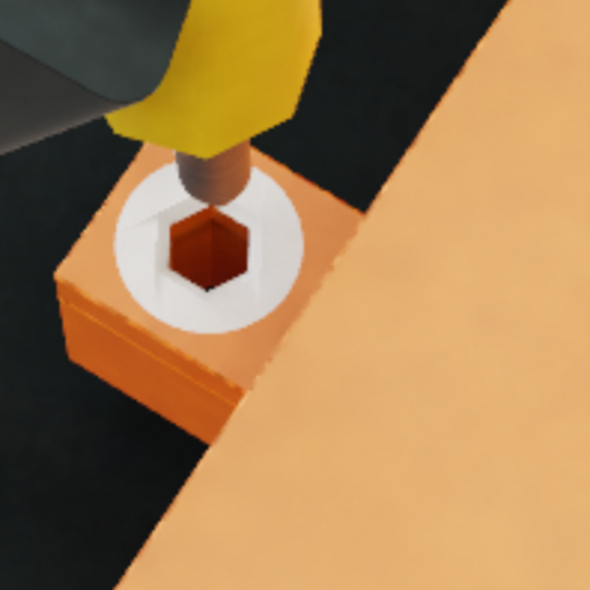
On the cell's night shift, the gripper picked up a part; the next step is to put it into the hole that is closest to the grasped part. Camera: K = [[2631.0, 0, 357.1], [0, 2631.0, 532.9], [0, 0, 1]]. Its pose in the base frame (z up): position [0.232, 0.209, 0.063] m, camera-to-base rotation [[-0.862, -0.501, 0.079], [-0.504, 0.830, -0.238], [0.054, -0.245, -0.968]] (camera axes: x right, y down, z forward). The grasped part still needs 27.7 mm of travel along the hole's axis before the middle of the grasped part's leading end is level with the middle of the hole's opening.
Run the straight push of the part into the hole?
No. Swing the part's top 3 deg right, pivoting on its lower end. Move the part 0.7 mm left and 6.6 mm away from the camera. Then guide it straight in.

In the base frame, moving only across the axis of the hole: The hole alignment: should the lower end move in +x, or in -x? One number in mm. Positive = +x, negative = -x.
4.0

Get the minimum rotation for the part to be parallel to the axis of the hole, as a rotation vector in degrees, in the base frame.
[1, -4, 0]

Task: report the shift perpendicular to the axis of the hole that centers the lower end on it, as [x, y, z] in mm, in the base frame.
[4.0, -5.3, 0.0]

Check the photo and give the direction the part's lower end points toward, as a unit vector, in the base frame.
[-0.06, -0.01, -1.00]

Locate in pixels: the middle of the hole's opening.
[208, 243]

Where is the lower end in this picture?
[218, 192]

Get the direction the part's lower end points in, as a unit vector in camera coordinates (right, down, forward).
[0.01, 0.27, 0.96]

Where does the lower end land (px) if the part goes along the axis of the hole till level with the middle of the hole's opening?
[217, 322]

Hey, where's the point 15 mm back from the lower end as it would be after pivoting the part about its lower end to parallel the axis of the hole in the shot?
[219, 105]

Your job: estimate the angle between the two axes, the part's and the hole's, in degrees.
4

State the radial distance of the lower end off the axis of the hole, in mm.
6.6
